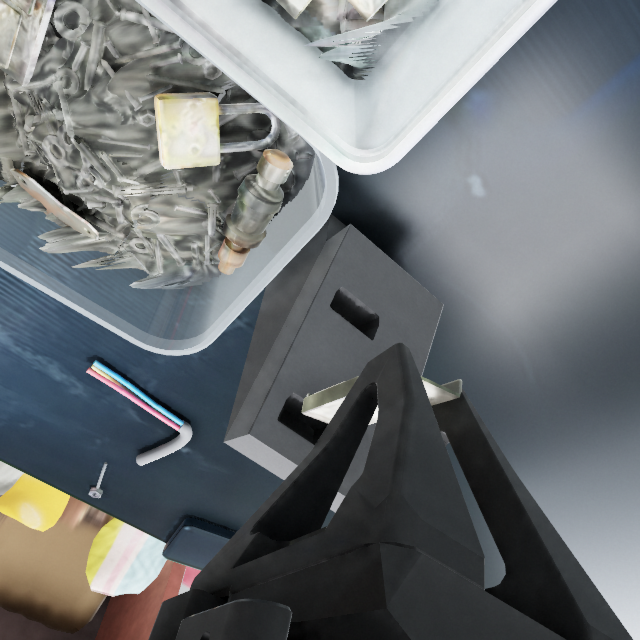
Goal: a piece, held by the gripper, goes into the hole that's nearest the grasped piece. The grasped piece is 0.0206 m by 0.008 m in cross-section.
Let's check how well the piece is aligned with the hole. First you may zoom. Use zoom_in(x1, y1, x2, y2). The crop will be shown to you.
zoom_in(190, 240, 460, 510)
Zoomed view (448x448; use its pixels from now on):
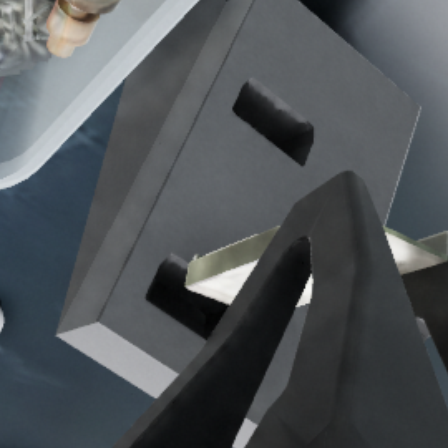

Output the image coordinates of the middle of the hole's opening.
(199, 302)

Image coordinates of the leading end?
(226, 285)

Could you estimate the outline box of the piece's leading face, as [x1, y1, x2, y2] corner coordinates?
[183, 253, 266, 317]

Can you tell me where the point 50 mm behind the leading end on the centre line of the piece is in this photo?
(389, 228)

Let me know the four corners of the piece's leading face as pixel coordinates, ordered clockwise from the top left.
(189, 253), (266, 283), (261, 317), (183, 287)

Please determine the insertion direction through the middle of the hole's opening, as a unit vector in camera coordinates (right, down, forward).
[-0.56, 0.30, 0.77]

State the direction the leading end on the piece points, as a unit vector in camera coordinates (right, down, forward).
[-0.56, 0.33, 0.76]

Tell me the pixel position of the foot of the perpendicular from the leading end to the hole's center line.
(250, 287)

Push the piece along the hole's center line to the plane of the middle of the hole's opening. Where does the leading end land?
(175, 300)

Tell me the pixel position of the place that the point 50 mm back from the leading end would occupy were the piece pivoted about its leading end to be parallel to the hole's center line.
(390, 235)

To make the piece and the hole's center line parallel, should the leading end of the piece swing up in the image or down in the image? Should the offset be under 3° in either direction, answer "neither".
neither

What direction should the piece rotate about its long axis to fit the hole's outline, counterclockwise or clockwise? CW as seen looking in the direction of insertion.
Clockwise

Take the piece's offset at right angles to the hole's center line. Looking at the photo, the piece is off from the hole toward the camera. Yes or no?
Yes

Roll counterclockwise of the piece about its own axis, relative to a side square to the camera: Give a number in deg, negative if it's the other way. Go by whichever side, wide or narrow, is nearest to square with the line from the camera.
-34

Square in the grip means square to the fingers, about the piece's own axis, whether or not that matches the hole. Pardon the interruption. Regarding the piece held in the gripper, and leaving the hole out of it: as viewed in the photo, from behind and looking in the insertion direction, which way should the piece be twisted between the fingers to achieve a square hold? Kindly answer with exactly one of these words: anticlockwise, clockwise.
clockwise

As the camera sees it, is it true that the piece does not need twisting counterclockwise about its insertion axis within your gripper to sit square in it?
Yes

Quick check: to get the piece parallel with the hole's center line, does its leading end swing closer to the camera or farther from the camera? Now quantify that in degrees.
0°
